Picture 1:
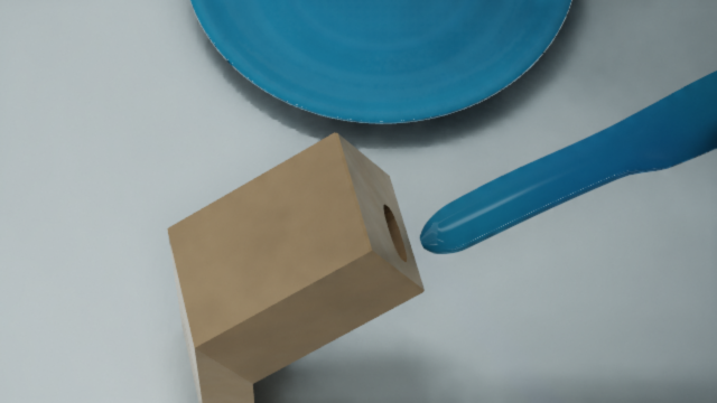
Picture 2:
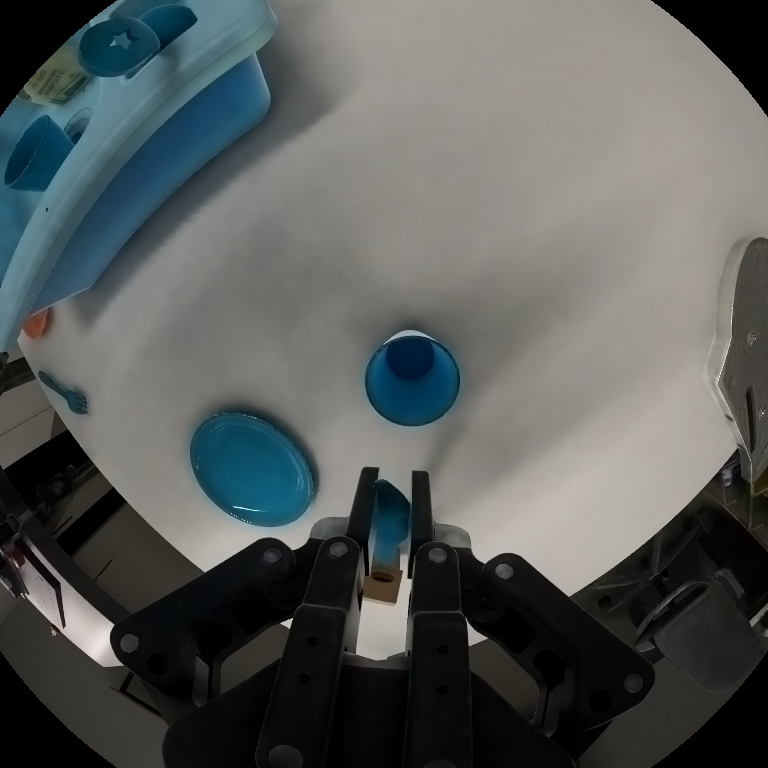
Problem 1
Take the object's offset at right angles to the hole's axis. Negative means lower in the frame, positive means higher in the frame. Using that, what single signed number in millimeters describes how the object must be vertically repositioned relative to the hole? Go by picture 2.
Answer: -8.7 mm

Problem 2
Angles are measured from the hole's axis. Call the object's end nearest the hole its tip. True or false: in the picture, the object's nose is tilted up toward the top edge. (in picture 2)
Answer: False

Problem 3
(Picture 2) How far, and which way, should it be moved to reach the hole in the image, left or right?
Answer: 1.1 mm left

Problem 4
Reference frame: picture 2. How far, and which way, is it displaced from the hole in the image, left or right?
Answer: 1.1 mm right

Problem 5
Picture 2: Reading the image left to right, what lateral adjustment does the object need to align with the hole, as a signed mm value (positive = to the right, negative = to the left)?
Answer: -1.1 mm
